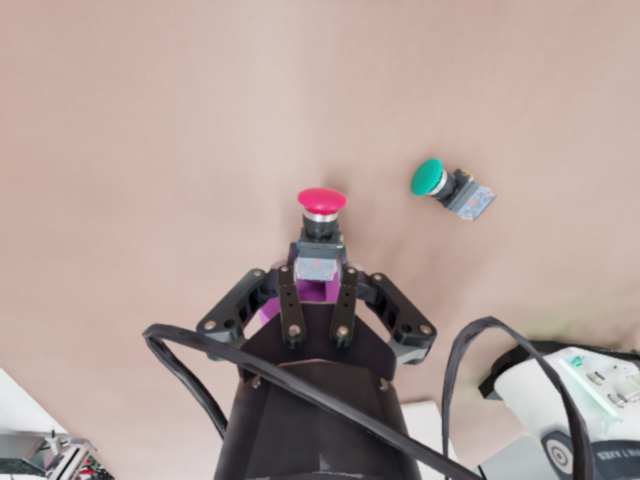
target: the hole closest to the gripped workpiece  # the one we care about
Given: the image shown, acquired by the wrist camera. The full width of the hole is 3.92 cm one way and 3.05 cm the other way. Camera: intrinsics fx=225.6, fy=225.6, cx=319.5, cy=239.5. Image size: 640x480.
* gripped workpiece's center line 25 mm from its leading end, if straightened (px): [317, 250]

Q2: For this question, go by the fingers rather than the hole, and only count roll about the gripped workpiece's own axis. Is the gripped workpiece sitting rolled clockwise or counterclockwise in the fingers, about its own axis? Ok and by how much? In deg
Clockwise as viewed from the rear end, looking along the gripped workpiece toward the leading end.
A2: 0.7° counterclockwise

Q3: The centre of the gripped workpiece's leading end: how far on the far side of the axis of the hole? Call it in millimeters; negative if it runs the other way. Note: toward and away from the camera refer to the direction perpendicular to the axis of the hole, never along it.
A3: -10
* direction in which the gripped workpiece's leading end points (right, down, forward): [-0.09, 0.86, 0.51]
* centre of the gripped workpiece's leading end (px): [314, 272]
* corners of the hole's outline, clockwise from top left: [291, 279], [325, 282], [326, 302], [288, 300]
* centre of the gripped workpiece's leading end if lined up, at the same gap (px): [310, 265]
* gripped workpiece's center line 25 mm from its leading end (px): [316, 250]
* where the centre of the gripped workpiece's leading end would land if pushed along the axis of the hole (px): [311, 297]
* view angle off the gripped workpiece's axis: 51.1°

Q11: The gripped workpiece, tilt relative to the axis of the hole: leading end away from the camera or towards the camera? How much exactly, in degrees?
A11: 0.2° towards
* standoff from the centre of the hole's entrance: 34 mm
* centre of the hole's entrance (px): [307, 290]
